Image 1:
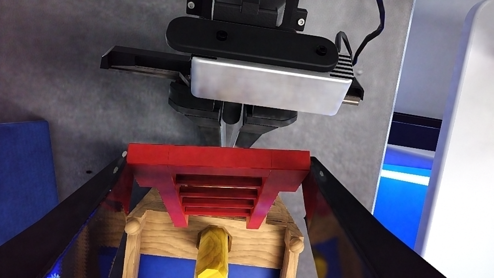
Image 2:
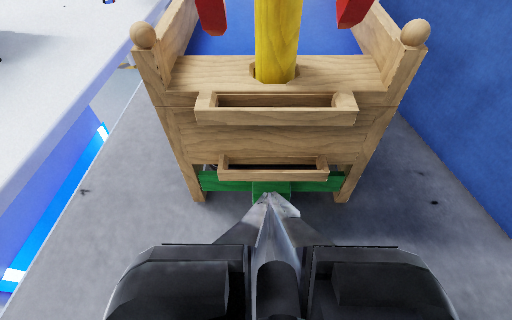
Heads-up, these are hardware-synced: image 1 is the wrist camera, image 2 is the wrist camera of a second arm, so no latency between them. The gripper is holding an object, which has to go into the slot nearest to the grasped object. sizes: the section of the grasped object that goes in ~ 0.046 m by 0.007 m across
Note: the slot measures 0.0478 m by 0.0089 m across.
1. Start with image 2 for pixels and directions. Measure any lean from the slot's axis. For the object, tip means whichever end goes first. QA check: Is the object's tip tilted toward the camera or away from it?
The tip is tilted 30° away from the camera.
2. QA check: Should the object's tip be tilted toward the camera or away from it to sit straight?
The tip should be tilted 30° toward the camera.
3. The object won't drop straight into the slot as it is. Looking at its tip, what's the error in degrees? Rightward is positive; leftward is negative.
-4°
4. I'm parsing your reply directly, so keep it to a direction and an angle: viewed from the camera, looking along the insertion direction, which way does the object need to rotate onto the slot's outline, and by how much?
clockwise 5°
